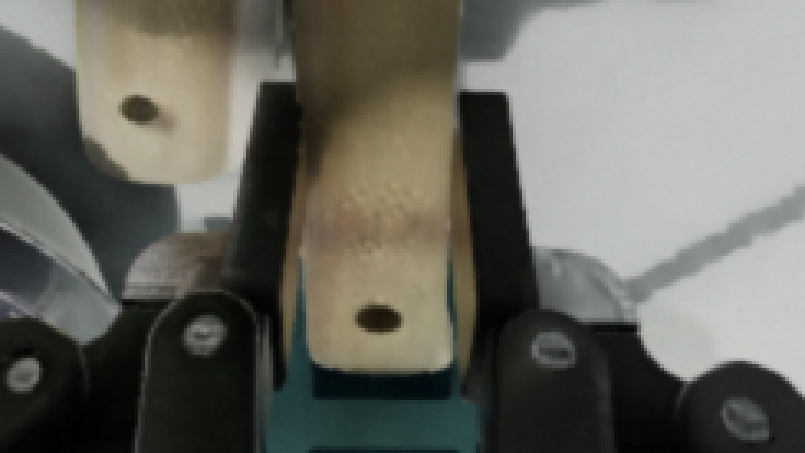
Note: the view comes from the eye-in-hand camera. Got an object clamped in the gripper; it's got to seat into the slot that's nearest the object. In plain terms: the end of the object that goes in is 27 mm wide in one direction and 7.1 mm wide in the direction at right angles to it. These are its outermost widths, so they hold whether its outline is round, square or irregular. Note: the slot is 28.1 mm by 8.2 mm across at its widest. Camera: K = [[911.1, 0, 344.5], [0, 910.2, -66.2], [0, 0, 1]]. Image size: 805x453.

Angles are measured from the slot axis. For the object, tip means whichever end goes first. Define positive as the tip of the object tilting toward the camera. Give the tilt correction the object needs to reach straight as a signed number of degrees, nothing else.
-2.4
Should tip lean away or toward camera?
away
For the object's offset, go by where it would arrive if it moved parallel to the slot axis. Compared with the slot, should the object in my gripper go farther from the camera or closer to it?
It should go closer to the camera.
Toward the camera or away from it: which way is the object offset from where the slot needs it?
Away
